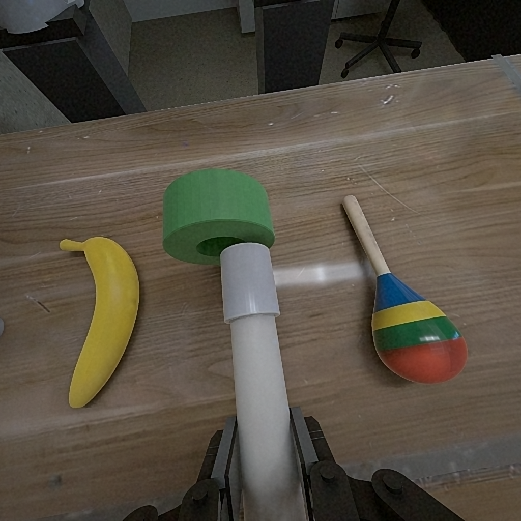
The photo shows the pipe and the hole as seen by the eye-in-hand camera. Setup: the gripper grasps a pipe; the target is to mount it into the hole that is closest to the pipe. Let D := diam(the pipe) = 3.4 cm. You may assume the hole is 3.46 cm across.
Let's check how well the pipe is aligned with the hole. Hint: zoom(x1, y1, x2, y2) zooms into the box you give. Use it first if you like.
zoom(150, 150, 440, 440)
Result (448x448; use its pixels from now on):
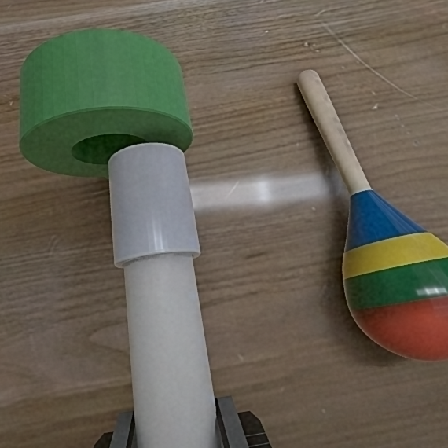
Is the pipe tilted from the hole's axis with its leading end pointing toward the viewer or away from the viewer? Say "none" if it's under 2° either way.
away
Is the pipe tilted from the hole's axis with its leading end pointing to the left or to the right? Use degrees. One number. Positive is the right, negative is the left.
1
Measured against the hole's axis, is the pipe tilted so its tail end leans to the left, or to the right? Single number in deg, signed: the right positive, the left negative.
-1
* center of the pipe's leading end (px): (146, 161)
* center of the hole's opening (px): (111, 150)
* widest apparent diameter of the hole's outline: 79 px
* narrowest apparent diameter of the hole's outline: 30 px
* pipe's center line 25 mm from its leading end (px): (152, 214)
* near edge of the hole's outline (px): (107, 134)
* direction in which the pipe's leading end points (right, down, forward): [-0.13, -0.91, 0.40]
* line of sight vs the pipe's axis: 64°
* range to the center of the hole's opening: 14.5 cm
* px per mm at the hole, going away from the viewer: 0.9
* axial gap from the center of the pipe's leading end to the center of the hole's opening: 7 mm
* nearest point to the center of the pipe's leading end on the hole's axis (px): (112, 165)
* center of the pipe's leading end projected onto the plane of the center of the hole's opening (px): (144, 147)
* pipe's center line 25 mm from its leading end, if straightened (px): (153, 216)
